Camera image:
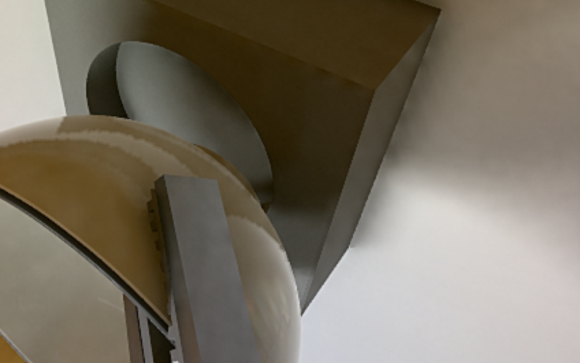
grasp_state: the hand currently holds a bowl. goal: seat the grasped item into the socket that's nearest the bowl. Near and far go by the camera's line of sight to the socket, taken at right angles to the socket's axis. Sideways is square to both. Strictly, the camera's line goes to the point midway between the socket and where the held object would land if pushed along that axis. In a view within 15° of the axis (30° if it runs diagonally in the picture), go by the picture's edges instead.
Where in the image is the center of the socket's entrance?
x=171, y=146
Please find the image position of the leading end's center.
x=207, y=194
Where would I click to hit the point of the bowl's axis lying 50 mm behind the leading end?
x=103, y=307
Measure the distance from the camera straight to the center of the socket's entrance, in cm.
20.3 cm
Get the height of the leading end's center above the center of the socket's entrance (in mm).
12 mm
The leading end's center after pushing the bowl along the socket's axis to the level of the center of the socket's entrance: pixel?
x=229, y=170
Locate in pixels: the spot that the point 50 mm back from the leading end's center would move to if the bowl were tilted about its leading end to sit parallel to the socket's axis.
x=102, y=307
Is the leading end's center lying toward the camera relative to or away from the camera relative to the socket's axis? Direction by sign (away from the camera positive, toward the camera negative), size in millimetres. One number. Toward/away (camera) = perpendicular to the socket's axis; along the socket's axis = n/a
-13
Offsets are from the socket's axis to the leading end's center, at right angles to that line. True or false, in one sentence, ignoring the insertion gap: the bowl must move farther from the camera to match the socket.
True, it must move farther from the camera.
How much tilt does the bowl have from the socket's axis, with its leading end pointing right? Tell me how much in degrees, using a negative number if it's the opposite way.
-0.3
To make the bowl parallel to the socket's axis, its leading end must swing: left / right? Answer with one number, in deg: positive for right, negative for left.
0.3
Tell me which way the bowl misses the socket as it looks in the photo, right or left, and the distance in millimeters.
Right, 19 millimeters
